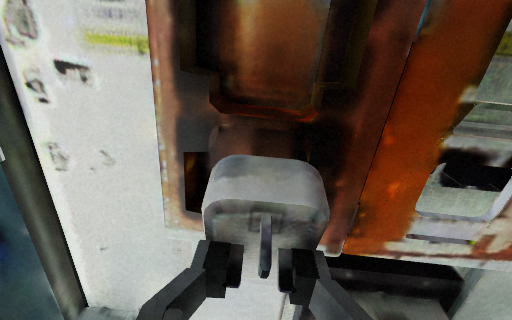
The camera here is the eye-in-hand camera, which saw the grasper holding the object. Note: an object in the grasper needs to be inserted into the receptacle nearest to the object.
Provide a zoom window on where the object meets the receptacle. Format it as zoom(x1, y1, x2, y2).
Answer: zoom(90, 40, 370, 320)
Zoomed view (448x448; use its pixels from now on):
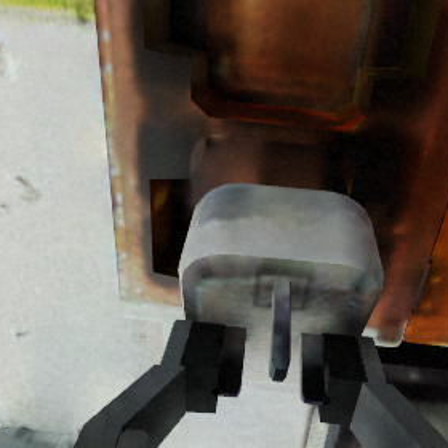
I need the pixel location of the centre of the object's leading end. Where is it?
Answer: (274, 264)
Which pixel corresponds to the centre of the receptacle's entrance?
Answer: (262, 241)
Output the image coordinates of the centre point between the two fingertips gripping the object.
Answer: (271, 340)
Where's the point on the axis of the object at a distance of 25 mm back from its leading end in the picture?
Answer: (272, 326)
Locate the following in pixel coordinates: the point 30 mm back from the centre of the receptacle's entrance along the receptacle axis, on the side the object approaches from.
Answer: (257, 289)
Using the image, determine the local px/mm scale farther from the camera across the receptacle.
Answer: 2.1
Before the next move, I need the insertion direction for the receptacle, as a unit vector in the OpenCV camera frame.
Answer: [0.05, -0.42, 0.91]
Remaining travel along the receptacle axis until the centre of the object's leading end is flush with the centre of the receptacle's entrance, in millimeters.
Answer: 15.4 mm
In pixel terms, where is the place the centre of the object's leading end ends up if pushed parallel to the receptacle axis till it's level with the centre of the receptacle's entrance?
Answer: (275, 241)
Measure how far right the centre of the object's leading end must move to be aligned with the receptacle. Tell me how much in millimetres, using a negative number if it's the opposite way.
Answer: -5.3
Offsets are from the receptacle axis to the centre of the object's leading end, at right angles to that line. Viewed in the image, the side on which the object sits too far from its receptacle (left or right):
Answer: Right
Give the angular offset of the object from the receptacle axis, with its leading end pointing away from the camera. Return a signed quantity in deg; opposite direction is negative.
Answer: -15
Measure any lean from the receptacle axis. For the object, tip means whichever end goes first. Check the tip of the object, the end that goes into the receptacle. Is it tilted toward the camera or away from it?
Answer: Toward the camera
